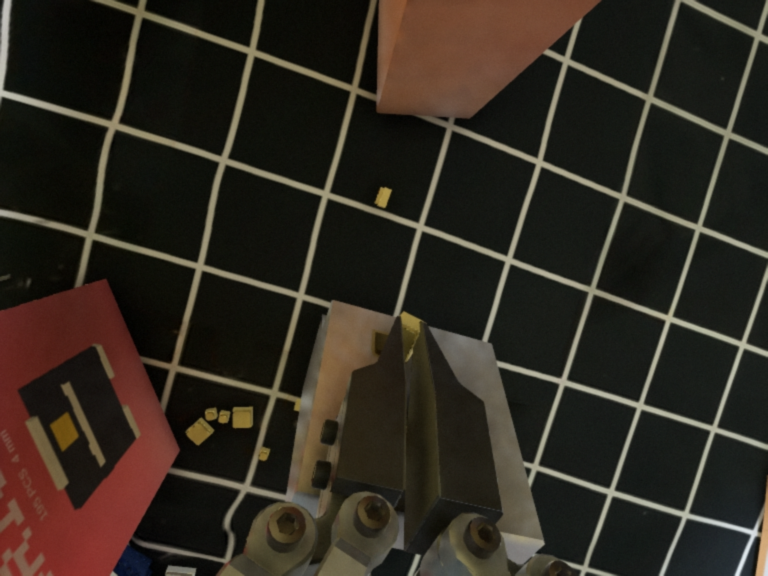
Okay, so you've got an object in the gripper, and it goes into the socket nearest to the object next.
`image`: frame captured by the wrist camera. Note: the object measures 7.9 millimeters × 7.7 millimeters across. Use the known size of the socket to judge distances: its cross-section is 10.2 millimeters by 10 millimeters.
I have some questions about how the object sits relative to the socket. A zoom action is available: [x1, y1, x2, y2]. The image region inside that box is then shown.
[330, 300, 440, 410]
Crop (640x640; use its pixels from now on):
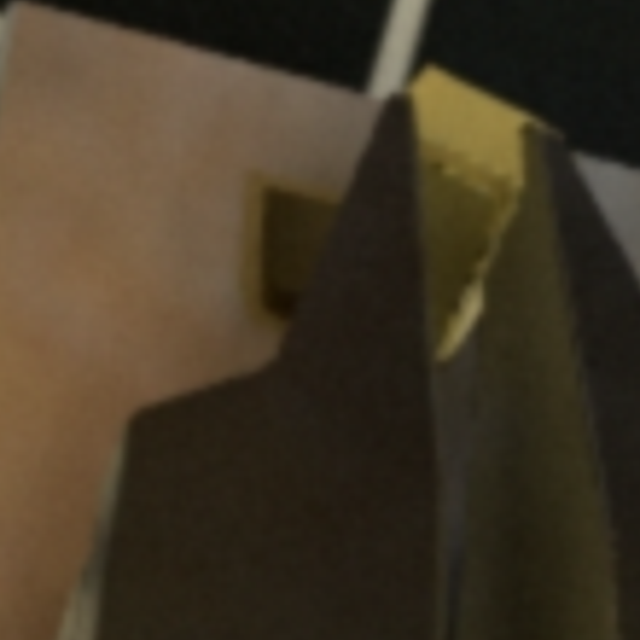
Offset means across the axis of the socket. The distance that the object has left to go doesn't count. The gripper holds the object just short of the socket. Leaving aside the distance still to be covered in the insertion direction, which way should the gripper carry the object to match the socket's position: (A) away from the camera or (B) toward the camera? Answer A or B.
A
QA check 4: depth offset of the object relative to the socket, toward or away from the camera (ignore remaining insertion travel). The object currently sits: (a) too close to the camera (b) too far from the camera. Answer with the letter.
a
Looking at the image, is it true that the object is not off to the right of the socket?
No
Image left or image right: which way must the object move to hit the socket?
Image left
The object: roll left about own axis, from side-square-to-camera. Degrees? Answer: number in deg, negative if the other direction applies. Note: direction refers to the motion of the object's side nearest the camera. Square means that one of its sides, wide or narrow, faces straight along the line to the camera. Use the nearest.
8
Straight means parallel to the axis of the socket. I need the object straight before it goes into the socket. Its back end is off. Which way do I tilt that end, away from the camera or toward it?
Toward the camera.
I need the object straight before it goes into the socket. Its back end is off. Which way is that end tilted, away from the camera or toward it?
Away from the camera.
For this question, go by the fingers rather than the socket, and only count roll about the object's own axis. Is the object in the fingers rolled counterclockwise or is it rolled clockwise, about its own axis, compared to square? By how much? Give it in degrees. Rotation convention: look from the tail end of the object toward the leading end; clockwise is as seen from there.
clockwise, 22°
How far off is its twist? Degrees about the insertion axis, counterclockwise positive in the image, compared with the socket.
-24
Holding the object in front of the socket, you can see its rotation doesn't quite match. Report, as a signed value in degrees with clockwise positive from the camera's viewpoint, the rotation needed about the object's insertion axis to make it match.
-24 degrees
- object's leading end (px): [394, 305]
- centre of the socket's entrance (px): [350, 269]
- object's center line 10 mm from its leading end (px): [460, 154]
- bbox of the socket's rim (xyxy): [257, 184, 440, 359]
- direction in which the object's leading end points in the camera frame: [-0.32, 0.83, 0.47]
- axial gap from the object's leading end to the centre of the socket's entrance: 1 mm
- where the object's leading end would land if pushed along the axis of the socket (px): [385, 325]
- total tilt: 5°
